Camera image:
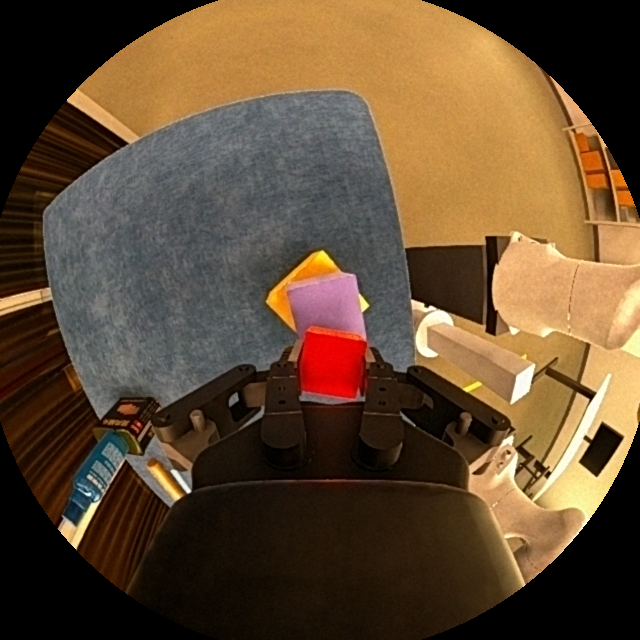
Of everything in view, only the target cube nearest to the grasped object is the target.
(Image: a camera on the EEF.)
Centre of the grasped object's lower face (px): (331, 354)
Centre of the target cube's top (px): (328, 316)
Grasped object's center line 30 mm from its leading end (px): (331, 365)
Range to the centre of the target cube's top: 16.5 cm
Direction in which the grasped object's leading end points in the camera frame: [0.05, -0.05, 1.00]
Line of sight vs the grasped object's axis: 12 degrees
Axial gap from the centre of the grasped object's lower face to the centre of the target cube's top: 0.010 m
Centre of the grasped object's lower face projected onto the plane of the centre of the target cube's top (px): (328, 349)

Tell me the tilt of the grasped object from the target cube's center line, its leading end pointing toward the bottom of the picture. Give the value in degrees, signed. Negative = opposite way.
11

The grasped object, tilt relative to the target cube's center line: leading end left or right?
Right

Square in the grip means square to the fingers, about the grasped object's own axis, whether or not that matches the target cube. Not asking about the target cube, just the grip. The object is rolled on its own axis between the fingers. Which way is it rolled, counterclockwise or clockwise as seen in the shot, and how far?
Clockwise, 9°

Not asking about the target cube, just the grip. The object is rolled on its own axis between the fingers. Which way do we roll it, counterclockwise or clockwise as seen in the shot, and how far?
Counterclockwise, 9°

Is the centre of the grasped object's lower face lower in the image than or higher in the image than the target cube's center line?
Lower

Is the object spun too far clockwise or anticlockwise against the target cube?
clockwise

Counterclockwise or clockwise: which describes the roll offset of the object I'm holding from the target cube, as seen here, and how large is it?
Clockwise, 22°.
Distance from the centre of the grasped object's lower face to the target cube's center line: 0.025 m
